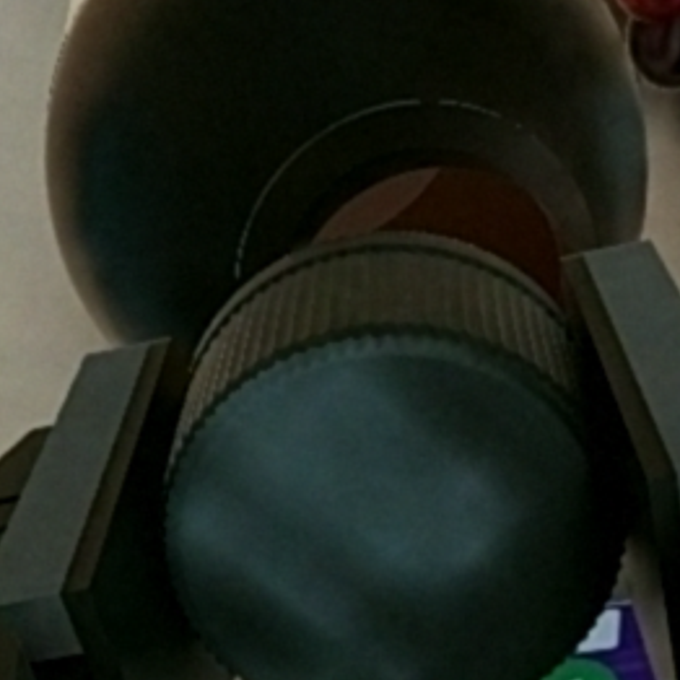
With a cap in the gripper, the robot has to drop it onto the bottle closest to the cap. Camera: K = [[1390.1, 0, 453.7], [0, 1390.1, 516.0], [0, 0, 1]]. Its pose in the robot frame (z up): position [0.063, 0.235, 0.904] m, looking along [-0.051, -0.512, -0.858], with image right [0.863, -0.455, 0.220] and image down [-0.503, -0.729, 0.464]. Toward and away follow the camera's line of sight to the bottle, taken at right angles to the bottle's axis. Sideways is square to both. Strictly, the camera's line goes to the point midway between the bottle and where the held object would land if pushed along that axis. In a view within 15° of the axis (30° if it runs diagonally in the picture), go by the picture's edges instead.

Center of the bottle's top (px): [422, 290]
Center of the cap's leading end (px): [392, 431]
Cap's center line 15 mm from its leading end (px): [394, 531]
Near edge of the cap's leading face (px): [296, 250]
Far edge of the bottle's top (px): [496, 436]
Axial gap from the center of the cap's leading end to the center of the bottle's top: 21 mm
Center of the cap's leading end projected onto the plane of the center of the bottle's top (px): [349, 333]
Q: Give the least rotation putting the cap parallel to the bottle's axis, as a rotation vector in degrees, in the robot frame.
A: [4, 9, 0]
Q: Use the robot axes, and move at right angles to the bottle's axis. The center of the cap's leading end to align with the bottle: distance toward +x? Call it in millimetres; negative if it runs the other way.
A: 7
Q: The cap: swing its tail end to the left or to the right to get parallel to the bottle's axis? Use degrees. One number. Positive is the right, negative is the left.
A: 10
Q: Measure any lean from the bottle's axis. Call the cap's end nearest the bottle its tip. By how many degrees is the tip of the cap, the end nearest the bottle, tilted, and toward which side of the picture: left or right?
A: 10° to the right
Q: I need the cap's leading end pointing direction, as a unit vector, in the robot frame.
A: [0.16, -0.07, -0.98]
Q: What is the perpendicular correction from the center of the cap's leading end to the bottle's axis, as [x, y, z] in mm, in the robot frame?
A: [7.4, -0.1, 0.0]
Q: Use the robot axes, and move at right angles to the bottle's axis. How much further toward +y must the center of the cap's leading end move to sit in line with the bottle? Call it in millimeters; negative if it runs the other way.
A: 0
